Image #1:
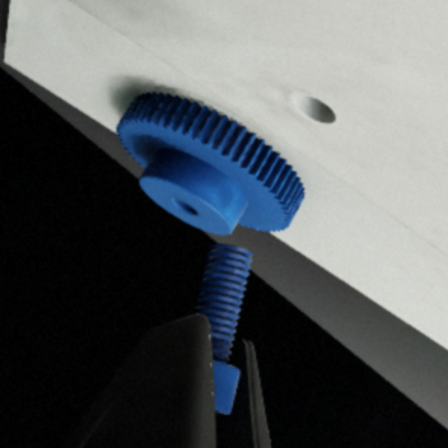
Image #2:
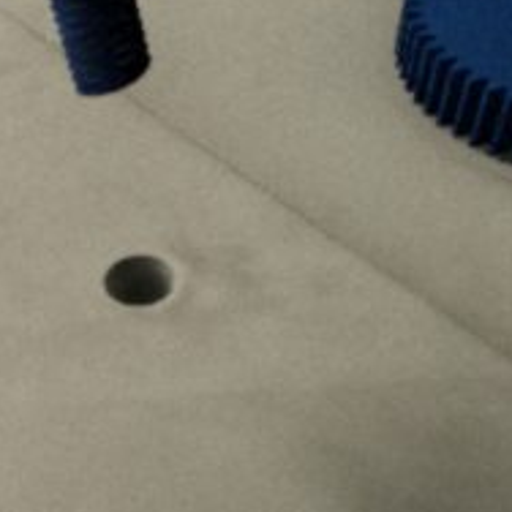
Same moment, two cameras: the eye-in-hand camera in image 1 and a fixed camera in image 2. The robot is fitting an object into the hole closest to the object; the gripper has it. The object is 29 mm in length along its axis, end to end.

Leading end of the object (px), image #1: [231, 250]
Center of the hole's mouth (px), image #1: [314, 109]
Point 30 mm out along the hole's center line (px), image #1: [244, 236]
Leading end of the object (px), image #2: [112, 74]
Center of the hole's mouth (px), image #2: [140, 279]
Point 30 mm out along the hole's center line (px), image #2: [136, 85]
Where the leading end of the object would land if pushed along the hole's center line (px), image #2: [121, 304]
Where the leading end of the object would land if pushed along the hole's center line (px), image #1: [316, 98]
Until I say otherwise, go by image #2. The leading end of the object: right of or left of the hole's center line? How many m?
Left, 0.0024 m
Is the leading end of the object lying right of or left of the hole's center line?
Left
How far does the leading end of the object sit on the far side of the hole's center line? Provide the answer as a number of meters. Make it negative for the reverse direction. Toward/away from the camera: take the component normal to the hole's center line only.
-0.0042
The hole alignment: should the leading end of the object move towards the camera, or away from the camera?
Away
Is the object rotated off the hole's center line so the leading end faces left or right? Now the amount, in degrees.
Right, 12°
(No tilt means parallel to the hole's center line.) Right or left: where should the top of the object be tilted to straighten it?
right
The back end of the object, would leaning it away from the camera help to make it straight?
No
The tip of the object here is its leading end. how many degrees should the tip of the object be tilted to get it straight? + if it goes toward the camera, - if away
-10°
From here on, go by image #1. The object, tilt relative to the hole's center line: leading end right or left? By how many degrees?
Left, 15°
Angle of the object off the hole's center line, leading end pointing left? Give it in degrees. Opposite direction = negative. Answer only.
15
